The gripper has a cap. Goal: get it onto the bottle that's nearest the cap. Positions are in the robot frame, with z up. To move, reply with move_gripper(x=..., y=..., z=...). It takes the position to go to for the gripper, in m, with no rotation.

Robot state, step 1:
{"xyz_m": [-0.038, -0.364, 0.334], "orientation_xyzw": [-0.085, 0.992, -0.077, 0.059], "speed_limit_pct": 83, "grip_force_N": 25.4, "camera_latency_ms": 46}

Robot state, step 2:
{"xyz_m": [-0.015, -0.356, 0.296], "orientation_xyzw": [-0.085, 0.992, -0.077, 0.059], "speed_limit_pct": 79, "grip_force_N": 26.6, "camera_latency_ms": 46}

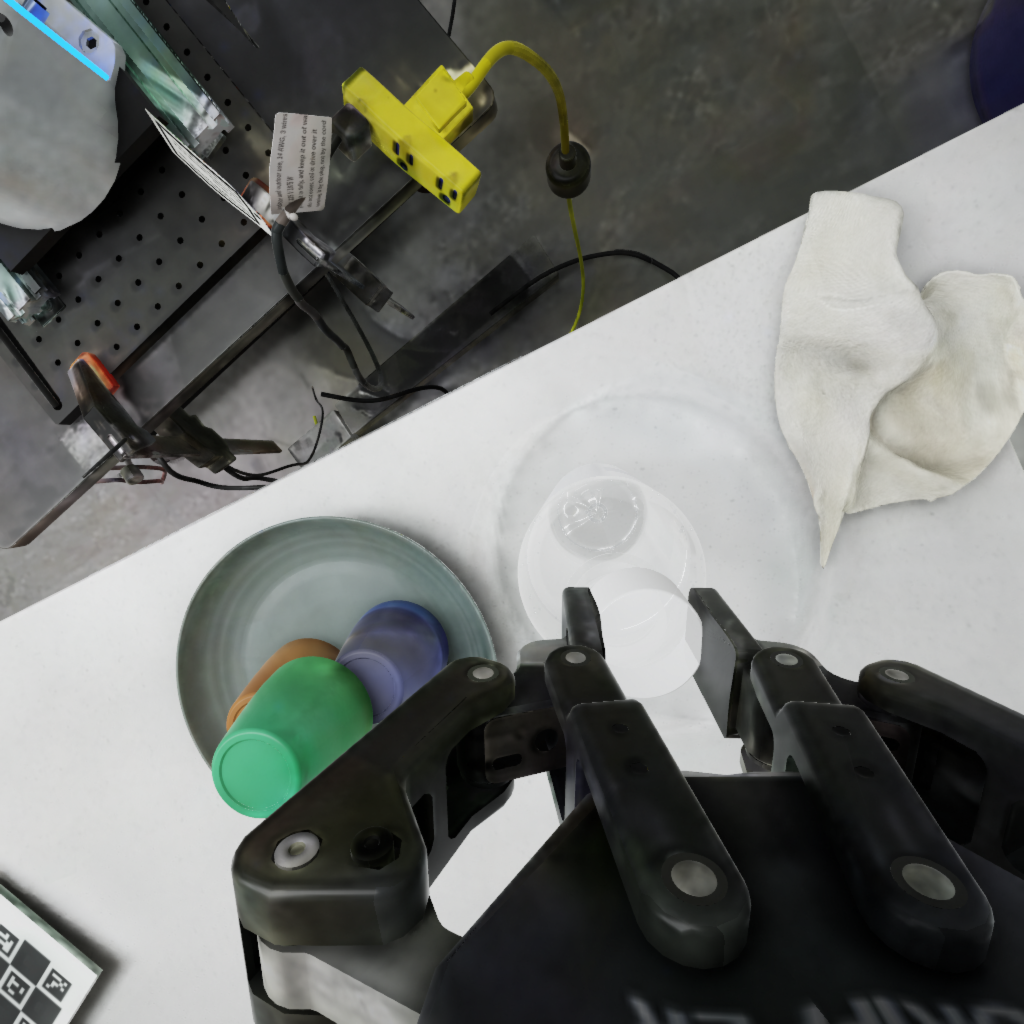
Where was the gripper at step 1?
[-0.038, -0.364, 0.334]
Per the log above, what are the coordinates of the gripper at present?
[-0.015, -0.356, 0.296]
